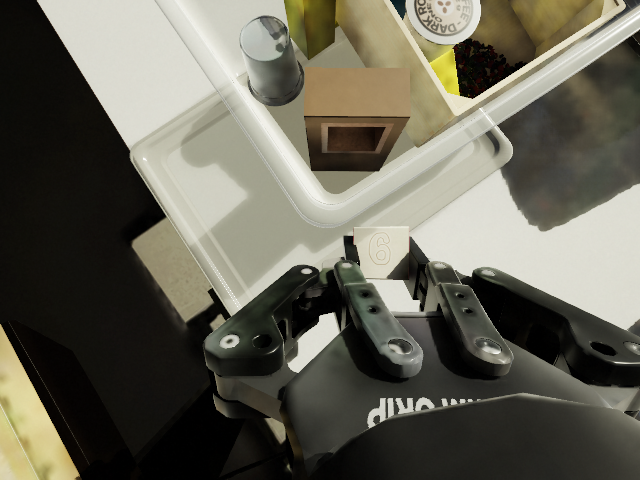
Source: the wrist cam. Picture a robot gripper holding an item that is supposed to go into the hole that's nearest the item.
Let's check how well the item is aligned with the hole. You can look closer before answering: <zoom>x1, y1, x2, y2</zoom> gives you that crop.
<zoom>220, 70, 510, 360</zoom>
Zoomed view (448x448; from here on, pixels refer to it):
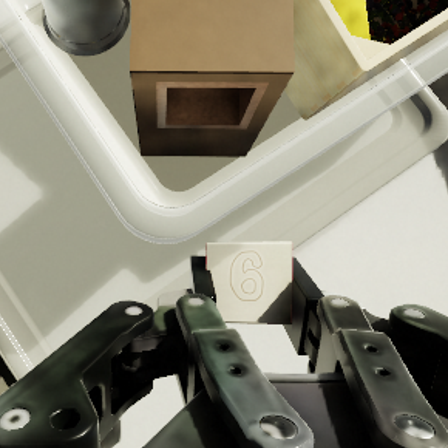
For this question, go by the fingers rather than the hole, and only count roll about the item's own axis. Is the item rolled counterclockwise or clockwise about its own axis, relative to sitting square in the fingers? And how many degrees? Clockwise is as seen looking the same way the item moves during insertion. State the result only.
counterclockwise, 9 deg
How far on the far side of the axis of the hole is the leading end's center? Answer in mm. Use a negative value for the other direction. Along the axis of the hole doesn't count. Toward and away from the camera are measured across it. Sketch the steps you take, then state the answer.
Leading end at (246, 246), hole at (206, 108)
Gap along the axis ≈ 59.0 mm
Pushed straight in, it lands at (245, 104)
Its miss has a component of 1.4 px to the near side
Scale that way ≈ 1.12 px/mm
Offset = 1.4 / 1.12 = 1.2 mm
Final answer: -1.2
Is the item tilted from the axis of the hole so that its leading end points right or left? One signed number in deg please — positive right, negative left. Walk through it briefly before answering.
Leading end at (246, 246)
20 mm back along its center line: (246, 297)
If it were straight, that would be at (247, 297)
The difference has a component of 0.1 px left
At about 2.61 px/mm, that's 0.1 / 2.61 = 0.0 mm
Its rear end leans asin(0.0 / 20) = 0° that way
Final answer: 0
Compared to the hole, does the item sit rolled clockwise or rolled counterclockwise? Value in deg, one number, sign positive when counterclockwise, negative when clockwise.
9
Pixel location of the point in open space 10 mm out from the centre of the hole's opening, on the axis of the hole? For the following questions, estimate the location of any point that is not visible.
(206, 131)
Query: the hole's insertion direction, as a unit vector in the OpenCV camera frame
[0.02, -0.99, 0.10]
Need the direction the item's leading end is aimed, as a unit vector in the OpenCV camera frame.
[0.02, -1.00, 0.09]
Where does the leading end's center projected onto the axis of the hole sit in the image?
(206, 247)
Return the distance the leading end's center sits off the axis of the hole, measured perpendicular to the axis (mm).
16.1 mm
